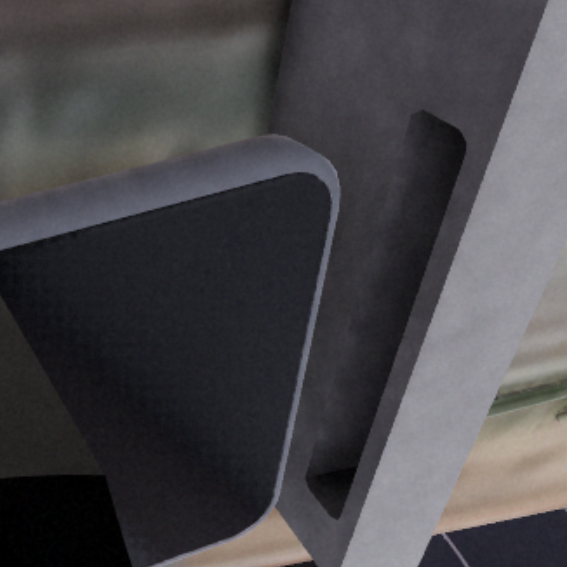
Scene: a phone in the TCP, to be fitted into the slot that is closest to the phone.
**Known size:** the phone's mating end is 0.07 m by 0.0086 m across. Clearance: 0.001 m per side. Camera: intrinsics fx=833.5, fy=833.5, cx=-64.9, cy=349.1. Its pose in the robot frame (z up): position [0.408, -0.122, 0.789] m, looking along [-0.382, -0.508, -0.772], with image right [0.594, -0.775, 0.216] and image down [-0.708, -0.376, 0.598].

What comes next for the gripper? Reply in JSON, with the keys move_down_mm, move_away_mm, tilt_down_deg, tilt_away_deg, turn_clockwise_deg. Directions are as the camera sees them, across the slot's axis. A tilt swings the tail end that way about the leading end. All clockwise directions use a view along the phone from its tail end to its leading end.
{"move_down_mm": 1.2, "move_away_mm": 1.6, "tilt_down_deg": -5, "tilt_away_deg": 4, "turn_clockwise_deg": 1}
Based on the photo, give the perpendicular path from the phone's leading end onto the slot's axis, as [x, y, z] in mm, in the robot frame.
[-1.5, -1.3, -0.3]
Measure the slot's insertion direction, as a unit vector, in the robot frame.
[0.66, -0.75, 0.00]
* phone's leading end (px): [293, 352]
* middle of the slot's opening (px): [370, 345]
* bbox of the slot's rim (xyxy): [303, 104, 471, 525]
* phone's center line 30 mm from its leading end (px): [111, 409]
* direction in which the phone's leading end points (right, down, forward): [0.94, -0.27, 0.19]
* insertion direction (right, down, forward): [0.97, -0.19, 0.13]
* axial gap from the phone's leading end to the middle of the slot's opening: 1.34 cm
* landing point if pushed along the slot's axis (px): [375, 336]
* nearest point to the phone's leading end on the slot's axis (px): [289, 361]
